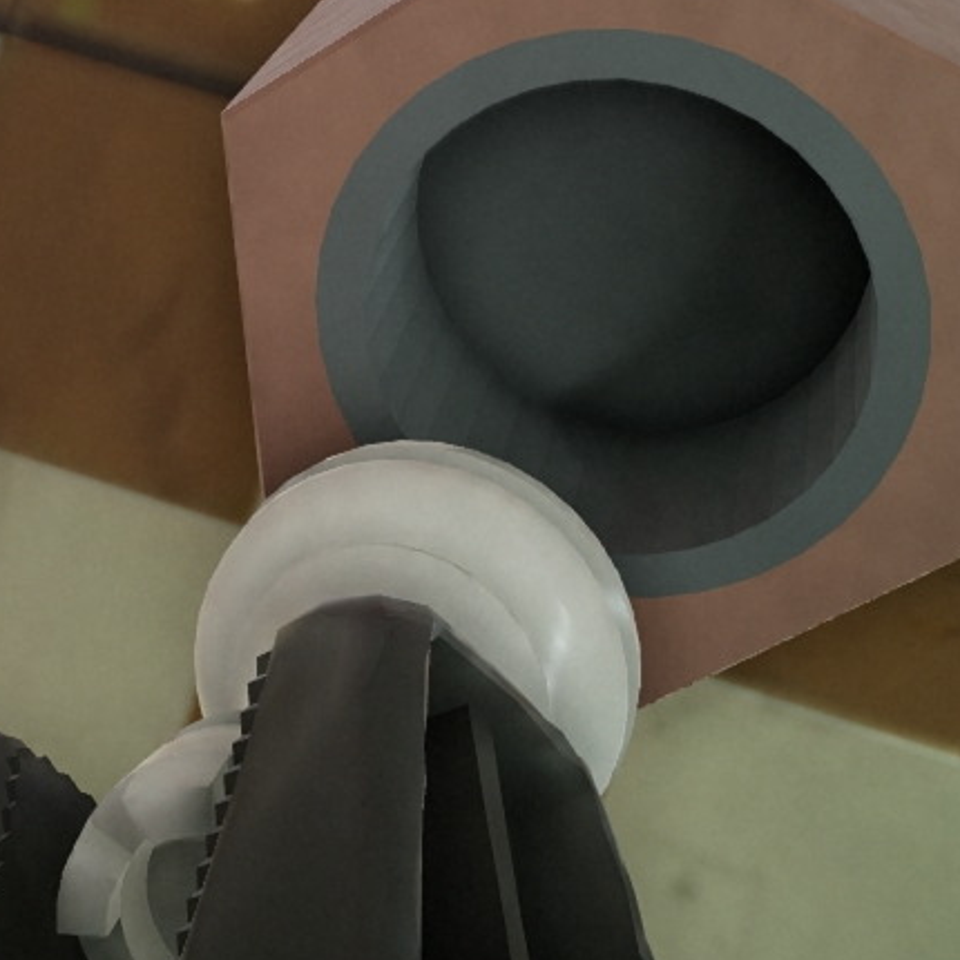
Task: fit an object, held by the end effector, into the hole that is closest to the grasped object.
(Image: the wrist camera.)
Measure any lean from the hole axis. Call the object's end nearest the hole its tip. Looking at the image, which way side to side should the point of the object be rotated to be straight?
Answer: Left
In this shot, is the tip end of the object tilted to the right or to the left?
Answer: It's tilted to the right.
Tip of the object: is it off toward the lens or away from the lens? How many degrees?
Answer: Away from the lens, 8°
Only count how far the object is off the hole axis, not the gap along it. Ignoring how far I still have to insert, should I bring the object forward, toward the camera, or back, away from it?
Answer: I should bring it forward.
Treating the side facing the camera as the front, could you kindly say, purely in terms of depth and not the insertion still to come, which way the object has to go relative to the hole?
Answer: Toward the front
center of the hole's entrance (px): (614, 325)
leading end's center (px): (429, 645)
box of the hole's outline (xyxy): [364, 79, 877, 555]
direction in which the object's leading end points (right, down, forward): [0.30, -0.15, 0.94]
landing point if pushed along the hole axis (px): (473, 517)
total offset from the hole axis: 12.0 mm
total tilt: 11°
